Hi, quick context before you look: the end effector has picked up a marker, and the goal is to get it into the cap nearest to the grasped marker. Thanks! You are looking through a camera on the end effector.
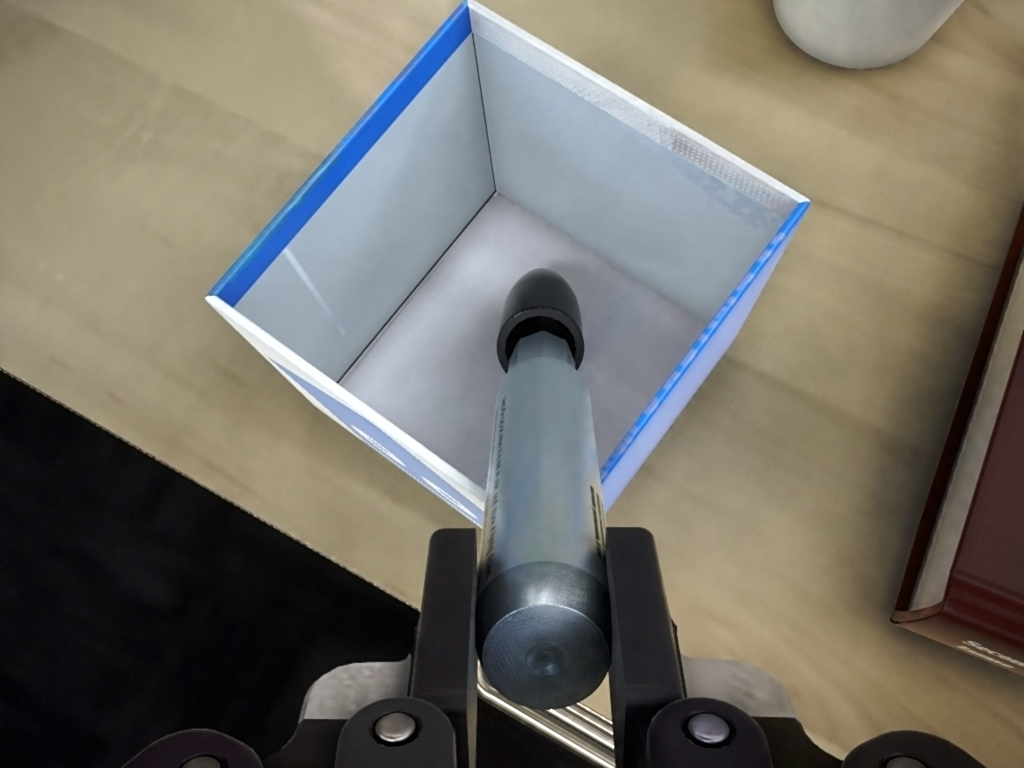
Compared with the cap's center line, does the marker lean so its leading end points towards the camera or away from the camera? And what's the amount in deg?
1° away
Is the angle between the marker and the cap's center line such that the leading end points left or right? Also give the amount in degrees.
0°
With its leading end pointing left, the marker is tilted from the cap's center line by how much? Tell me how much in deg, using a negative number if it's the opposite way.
0
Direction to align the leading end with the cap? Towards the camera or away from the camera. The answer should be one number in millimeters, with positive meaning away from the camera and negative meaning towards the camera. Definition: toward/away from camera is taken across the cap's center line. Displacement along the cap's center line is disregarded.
-2.7
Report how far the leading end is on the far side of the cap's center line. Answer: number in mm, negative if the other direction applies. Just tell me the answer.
2.7
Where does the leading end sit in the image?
x=542, y=361
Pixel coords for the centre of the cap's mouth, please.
x=540, y=349
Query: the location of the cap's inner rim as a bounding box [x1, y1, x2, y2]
[505, 315, 576, 382]
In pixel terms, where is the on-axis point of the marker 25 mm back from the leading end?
x=541, y=400
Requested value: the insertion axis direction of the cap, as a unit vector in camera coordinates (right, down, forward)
[0.04, -0.38, 0.92]
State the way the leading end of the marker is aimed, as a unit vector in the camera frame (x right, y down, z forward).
[0.03, -0.37, 0.93]
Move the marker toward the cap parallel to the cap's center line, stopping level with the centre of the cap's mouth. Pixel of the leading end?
x=542, y=359
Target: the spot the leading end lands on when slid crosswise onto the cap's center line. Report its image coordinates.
x=540, y=351
